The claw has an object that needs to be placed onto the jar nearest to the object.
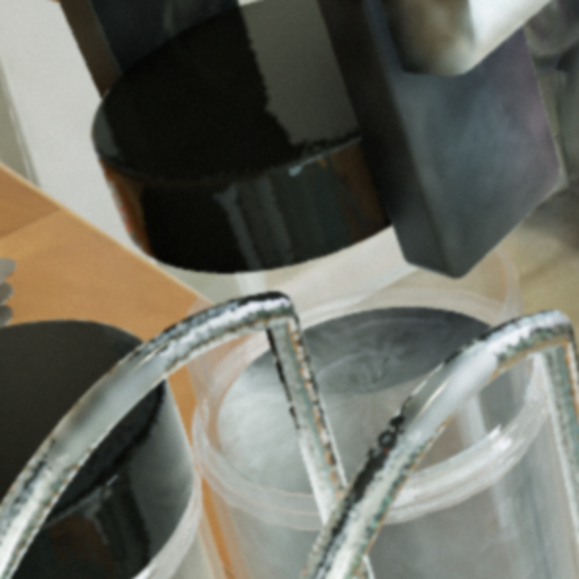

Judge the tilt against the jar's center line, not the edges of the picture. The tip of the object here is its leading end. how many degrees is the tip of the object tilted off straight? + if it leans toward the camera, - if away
-5°
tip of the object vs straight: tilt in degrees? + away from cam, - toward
+5°
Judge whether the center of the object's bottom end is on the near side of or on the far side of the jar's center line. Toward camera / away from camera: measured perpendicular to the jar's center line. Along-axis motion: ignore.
far side
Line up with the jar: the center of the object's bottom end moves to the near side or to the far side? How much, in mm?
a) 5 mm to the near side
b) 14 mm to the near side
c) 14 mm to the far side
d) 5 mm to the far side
b
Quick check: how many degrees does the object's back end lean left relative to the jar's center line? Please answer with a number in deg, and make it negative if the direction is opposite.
4
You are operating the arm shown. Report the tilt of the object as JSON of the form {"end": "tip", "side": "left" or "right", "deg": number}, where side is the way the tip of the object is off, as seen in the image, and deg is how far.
{"end": "tip", "side": "right", "deg": 4}
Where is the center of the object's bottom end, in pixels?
(295, 161)
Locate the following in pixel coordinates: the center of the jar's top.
(346, 302)
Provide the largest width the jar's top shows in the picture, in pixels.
344
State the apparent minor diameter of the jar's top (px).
180
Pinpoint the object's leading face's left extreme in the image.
(122, 215)
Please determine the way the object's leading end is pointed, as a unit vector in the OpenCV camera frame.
[0.28, 0.85, 0.45]
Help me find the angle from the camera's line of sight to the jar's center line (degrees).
59
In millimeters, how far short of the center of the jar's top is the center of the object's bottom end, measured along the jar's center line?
13 mm
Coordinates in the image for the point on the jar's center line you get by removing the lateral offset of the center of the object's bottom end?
(323, 208)
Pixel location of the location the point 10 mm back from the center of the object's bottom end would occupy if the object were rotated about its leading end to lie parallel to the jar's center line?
(276, 87)
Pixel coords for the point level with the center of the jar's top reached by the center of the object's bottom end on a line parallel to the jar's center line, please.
(317, 249)
